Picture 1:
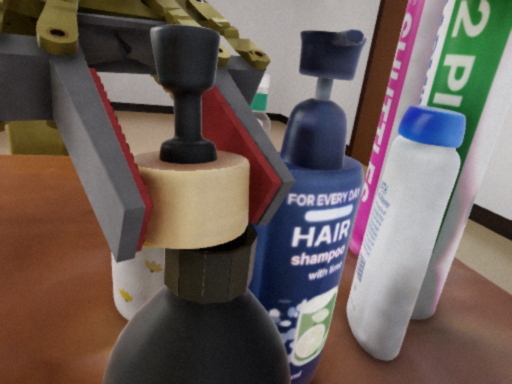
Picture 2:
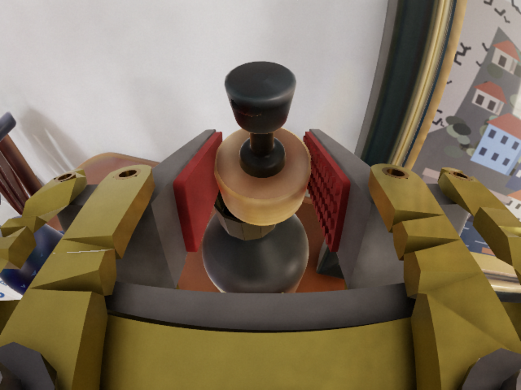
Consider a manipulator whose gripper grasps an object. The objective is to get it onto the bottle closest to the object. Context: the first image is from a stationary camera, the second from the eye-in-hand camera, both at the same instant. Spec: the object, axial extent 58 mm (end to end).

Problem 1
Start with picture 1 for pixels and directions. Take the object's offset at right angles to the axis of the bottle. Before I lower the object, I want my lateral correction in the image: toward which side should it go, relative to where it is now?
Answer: The right.
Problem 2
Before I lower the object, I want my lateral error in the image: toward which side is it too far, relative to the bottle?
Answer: The left.
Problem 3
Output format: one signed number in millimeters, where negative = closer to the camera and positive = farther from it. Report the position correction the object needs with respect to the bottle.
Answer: 4.0
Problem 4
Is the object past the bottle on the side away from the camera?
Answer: No
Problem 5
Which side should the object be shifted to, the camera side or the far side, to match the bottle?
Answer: The far side, 4.0 mm.
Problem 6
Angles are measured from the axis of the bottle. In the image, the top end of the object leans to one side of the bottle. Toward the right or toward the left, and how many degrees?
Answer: Toward the left, 4°
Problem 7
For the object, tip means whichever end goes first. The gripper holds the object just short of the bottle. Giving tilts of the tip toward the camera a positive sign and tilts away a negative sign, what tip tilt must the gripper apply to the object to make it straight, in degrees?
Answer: -5°
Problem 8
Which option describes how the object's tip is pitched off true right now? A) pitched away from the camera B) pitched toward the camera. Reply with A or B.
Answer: B
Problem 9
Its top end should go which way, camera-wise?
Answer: Toward the camera.
